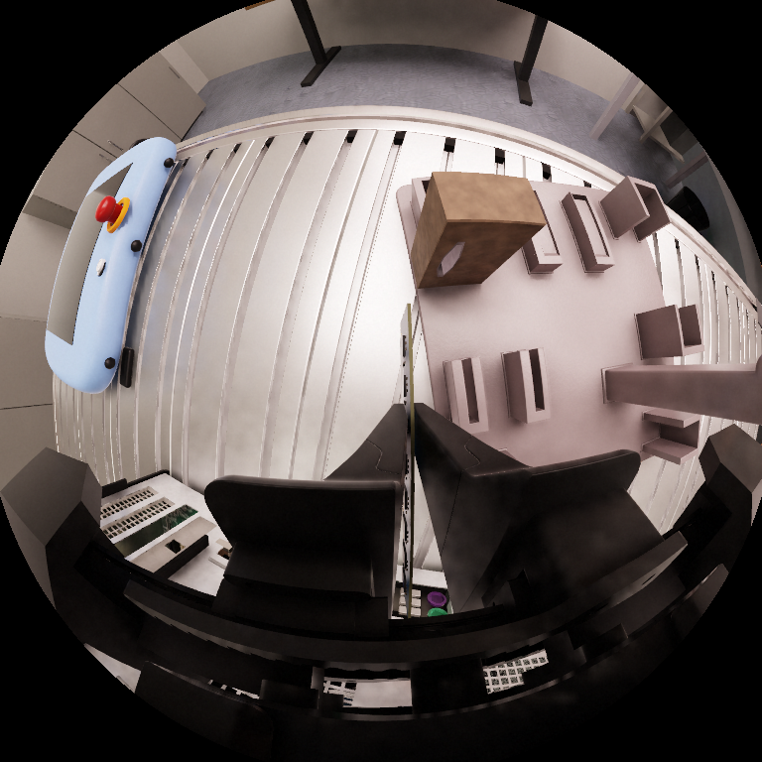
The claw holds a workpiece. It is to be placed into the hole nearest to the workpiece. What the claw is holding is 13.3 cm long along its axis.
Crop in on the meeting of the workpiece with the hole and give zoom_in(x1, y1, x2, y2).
zoom_in(160, 190, 600, 630)
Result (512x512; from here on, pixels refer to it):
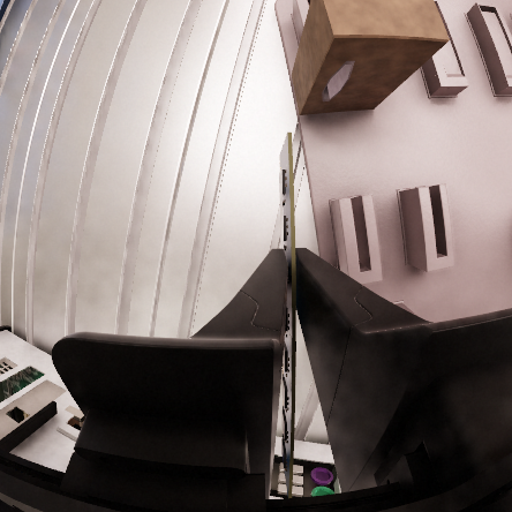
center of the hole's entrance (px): (336, 83)
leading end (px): (284, 144)
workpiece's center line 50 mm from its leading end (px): (288, 290)
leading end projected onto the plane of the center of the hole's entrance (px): (274, 85)
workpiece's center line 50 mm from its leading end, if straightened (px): (305, 287)

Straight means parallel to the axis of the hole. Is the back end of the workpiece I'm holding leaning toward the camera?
Yes.

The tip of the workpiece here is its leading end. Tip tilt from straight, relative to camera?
4° away from the camera.

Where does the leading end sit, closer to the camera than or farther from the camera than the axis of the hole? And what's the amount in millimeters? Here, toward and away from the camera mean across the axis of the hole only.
closer, 8.8 mm
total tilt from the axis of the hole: 8 degrees
